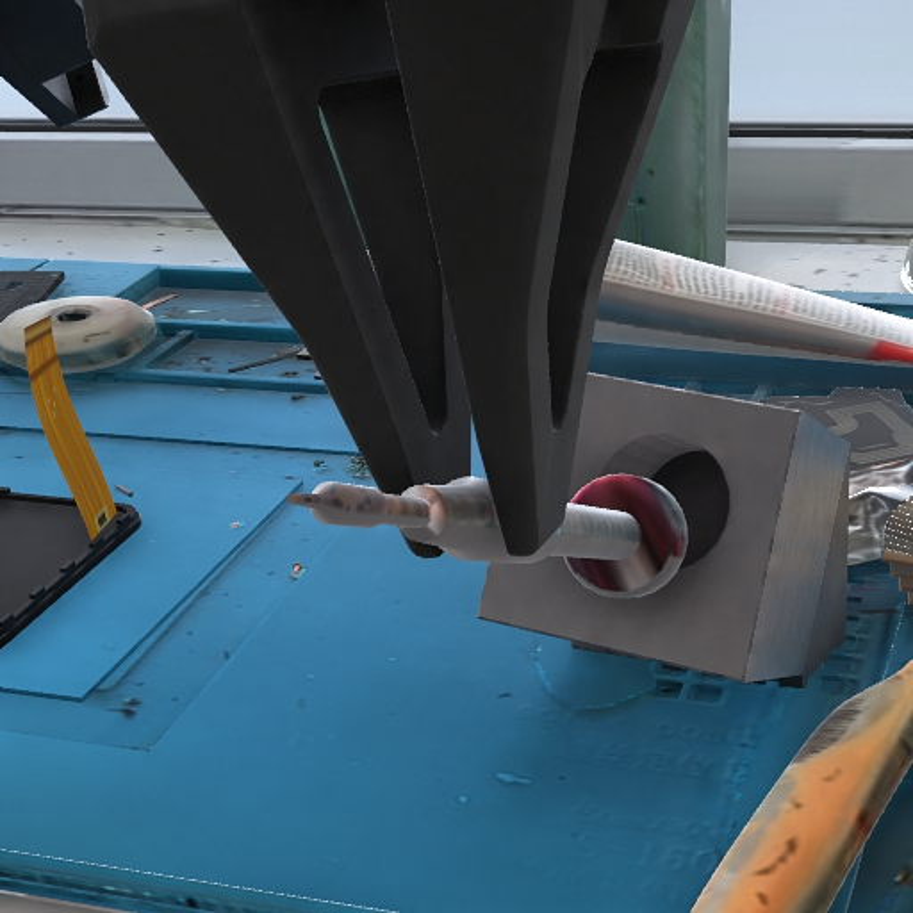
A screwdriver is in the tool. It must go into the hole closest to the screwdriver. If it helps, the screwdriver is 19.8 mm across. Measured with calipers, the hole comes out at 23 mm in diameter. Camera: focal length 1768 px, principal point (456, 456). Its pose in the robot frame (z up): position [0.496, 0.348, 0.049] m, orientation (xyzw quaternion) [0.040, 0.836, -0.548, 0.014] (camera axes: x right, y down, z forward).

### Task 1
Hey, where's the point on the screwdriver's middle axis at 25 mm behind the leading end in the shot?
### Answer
(586, 531)
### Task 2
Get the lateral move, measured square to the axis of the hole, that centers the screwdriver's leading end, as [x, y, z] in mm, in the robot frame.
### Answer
[-4.3, -1.4, 5.6]
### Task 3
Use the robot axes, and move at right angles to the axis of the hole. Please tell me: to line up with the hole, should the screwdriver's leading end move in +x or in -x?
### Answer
-x
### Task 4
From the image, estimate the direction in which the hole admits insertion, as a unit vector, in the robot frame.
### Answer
[-0.36, -0.80, -0.48]
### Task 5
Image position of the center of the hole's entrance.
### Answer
(661, 502)
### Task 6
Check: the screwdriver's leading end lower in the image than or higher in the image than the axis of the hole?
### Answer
lower
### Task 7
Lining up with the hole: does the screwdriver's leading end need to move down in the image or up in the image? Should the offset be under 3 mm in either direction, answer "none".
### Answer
up
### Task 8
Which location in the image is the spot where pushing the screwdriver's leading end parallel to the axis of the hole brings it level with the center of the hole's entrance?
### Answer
(637, 538)
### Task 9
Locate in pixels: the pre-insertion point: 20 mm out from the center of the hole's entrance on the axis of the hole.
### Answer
(629, 493)
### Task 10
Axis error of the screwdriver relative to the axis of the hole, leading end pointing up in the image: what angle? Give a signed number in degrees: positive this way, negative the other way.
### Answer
+1
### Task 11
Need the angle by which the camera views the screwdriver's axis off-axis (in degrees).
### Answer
15
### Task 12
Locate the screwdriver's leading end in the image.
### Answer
(629, 536)
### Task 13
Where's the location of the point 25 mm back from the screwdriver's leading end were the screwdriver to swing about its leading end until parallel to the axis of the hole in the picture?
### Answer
(585, 528)
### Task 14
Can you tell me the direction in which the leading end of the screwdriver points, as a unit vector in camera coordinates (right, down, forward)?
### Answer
[0.35, 0.07, 0.93]
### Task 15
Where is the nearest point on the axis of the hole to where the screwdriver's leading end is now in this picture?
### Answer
(653, 500)
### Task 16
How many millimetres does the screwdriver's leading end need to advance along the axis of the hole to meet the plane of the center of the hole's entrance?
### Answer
Unclear from nearly end-on: probably 0 to 22 mm. A side view would help.
